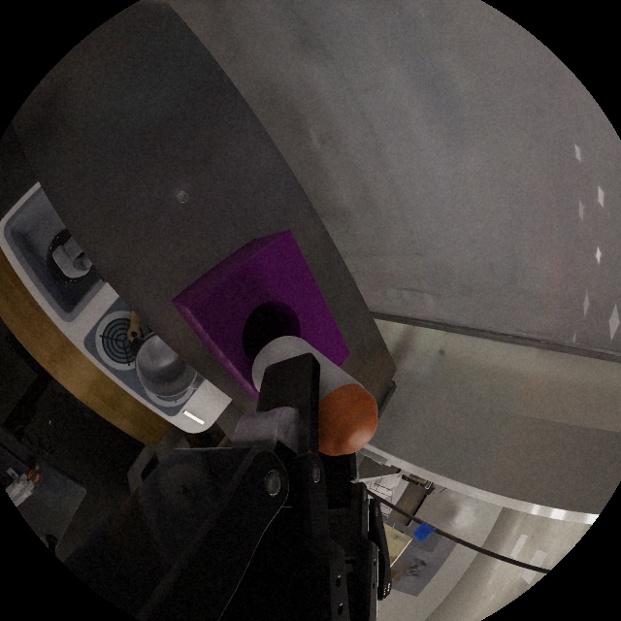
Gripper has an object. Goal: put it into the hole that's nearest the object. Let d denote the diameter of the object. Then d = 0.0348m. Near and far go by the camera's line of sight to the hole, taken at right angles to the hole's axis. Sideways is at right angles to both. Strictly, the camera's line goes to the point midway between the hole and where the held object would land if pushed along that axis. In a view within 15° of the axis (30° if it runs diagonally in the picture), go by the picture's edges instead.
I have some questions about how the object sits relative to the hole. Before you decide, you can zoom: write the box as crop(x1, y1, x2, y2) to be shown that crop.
crop(210, 260, 470, 520)
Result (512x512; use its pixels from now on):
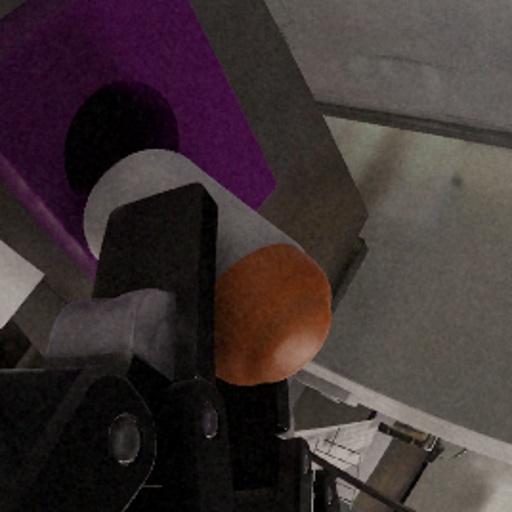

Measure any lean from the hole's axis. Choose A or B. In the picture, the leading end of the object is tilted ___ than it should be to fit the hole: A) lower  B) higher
B

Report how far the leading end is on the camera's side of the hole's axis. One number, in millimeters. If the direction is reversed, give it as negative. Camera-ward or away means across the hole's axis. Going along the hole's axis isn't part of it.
-9

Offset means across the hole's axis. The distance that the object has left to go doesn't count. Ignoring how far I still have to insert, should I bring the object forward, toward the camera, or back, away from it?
I should bring it forward.

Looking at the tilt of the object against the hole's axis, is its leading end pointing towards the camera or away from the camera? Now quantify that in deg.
3° away

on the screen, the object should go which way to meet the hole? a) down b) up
b

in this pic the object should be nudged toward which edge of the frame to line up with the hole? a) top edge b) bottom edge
a
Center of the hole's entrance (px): (125, 149)
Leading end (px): (141, 207)
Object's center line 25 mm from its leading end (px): (194, 256)
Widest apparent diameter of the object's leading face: 126 px
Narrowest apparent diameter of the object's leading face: 99 px
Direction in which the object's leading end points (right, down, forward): [-0.55, -0.26, 0.80]
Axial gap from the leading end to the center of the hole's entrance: 4 mm
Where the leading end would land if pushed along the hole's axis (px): (133, 204)
